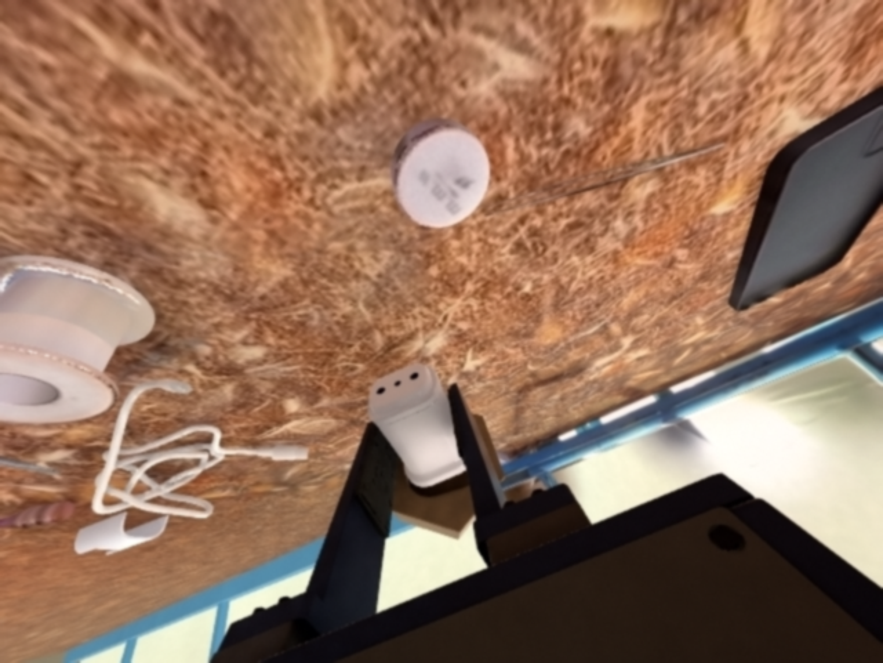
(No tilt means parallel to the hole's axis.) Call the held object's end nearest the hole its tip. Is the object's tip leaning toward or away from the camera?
It's leaning toward the camera.
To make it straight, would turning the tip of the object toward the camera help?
No
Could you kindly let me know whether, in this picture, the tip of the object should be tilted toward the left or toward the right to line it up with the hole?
The tip should be tilted toward the left.
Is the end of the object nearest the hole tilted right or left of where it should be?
right
